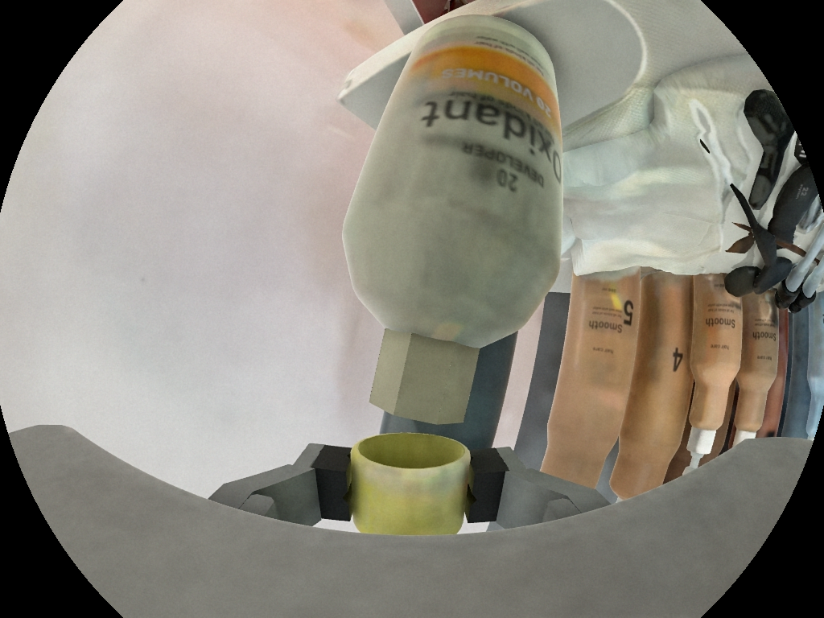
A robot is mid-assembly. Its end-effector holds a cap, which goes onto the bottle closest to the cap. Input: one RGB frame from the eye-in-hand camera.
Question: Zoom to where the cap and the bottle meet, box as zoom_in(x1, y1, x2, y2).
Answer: zoom_in(330, 350, 530, 550)
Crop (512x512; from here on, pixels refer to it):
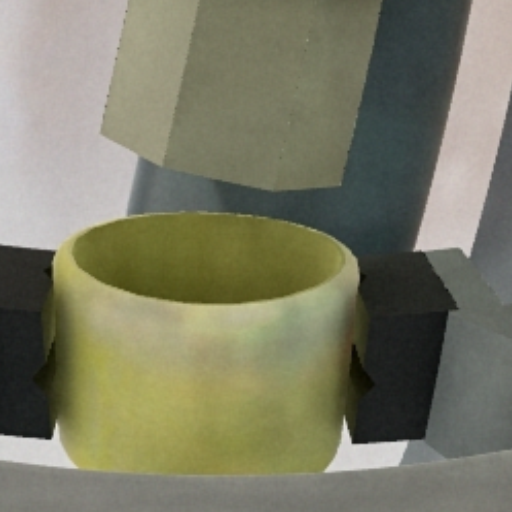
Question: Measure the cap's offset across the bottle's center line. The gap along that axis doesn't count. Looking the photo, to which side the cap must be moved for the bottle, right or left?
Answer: Left
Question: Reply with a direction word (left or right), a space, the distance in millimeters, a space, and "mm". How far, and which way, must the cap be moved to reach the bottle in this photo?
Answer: left 1 mm
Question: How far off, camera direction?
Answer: 4 mm too close to the camera.
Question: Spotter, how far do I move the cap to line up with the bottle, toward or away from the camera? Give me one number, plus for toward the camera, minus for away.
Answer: -4 mm
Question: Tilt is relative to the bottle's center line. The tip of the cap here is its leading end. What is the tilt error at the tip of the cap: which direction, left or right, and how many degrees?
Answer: Left, 10°
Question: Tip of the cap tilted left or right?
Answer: Left
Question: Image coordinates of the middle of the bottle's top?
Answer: (221, 152)
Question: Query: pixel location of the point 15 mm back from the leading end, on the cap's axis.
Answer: (202, 366)
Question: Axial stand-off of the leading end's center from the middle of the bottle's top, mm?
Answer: 11 mm
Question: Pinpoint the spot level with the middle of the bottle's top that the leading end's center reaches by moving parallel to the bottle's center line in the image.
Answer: (227, 160)
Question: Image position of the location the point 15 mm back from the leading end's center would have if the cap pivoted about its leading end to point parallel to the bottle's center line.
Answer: (179, 363)
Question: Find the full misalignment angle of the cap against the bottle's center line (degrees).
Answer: 10
